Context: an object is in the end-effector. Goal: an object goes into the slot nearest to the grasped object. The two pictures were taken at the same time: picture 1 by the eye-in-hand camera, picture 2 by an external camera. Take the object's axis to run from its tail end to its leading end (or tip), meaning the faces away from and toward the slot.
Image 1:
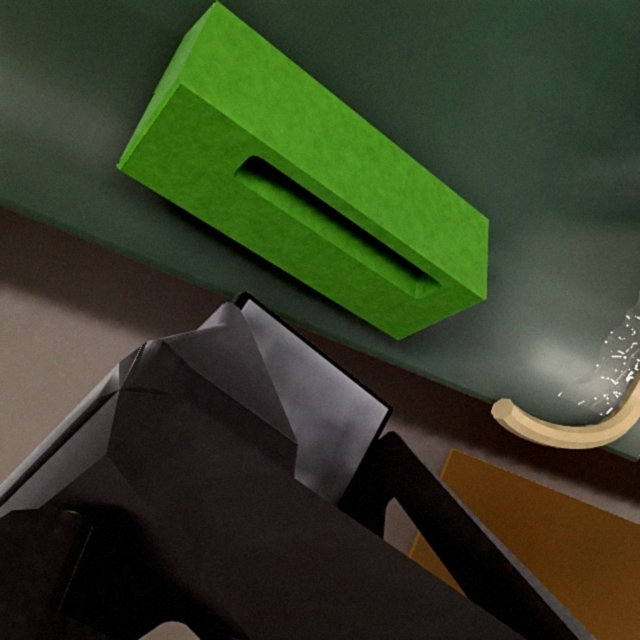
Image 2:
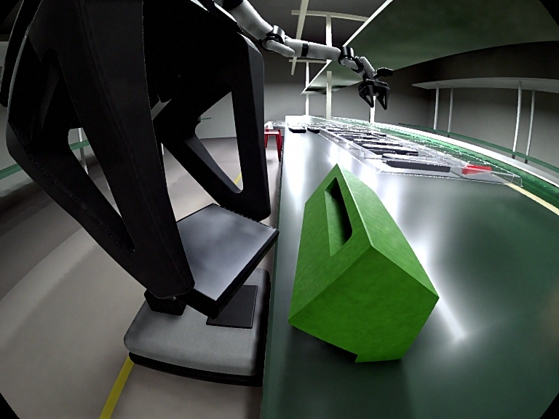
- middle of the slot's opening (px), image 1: (344, 234)
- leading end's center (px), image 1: (320, 352)
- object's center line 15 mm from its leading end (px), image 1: (289, 403)
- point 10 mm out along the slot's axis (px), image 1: (337, 270)
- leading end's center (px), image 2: (255, 265)
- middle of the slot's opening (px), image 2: (334, 205)
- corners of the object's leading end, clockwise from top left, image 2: (280, 229), (277, 240), (214, 322), (217, 308)
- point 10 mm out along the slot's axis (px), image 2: (311, 188)
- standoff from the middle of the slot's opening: 11.8 mm
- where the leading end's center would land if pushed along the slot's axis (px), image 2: (285, 283)
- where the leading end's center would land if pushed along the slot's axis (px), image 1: (327, 314)
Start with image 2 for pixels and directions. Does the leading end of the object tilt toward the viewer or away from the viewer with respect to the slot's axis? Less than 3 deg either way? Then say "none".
toward
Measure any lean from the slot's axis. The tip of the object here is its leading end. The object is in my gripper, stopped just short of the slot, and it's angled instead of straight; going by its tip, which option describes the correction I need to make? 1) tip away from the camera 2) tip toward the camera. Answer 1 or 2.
1
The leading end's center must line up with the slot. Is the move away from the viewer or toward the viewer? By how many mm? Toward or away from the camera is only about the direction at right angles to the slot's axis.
away, 2.7 mm
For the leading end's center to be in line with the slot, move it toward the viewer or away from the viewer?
away
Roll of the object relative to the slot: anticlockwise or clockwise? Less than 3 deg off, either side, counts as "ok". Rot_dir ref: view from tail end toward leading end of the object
ok
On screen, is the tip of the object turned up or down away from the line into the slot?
up
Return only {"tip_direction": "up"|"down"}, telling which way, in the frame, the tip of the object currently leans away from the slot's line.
{"tip_direction": "up"}
